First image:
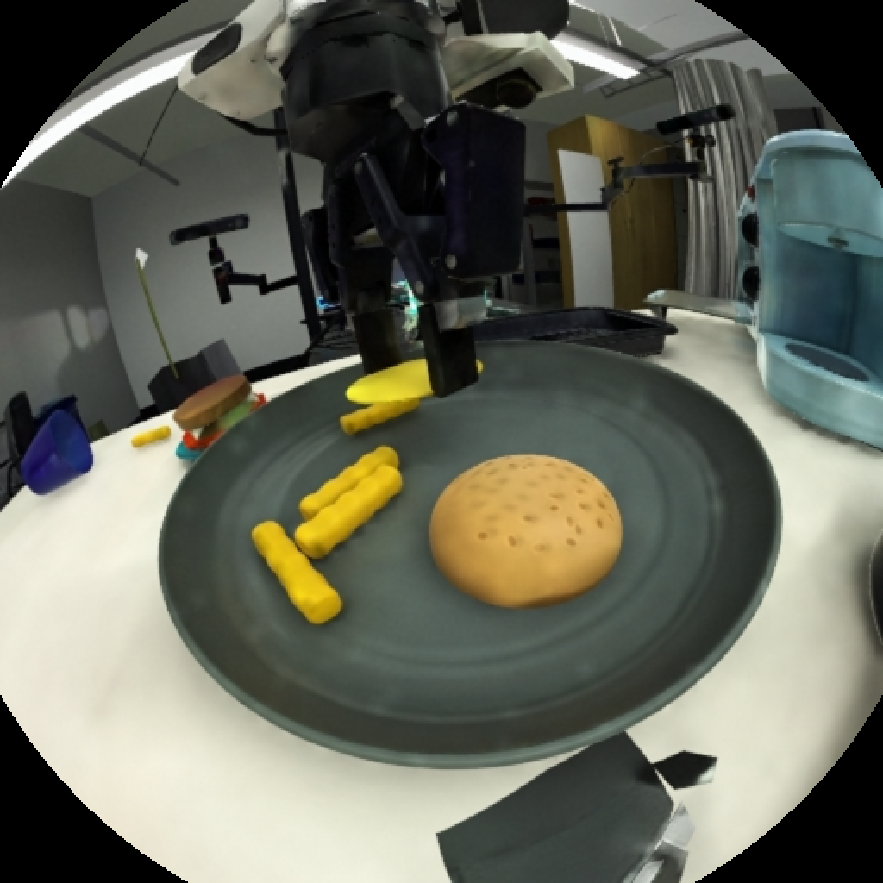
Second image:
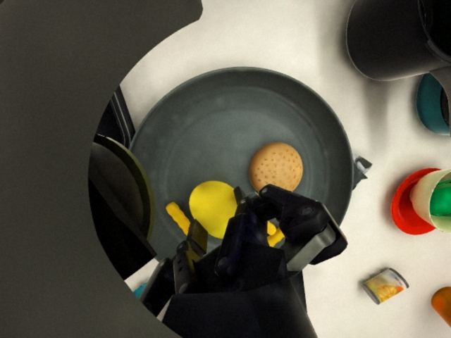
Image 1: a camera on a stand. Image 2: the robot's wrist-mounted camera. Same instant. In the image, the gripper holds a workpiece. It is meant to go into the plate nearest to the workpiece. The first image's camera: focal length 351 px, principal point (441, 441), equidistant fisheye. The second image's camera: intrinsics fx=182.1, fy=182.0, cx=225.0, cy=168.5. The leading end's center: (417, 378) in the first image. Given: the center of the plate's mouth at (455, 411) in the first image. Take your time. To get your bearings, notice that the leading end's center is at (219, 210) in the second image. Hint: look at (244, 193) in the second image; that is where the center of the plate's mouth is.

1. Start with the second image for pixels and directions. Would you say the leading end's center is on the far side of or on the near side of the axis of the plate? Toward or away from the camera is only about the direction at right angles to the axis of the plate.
far side

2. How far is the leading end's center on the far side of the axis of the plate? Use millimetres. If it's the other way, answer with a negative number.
6.0

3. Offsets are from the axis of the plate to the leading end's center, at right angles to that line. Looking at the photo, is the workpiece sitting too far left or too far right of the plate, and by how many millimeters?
Too far left, 30.0 mm

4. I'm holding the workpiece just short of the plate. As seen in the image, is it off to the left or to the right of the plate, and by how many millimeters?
To the left, 30.0 mm

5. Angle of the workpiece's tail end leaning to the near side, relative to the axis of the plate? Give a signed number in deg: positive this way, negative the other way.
1
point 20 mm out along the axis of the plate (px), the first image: (449, 365)
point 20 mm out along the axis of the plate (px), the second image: (248, 200)
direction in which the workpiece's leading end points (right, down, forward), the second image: [-0.06, -0.21, 0.97]
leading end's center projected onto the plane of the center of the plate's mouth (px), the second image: (219, 206)
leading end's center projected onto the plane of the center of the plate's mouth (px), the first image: (420, 393)
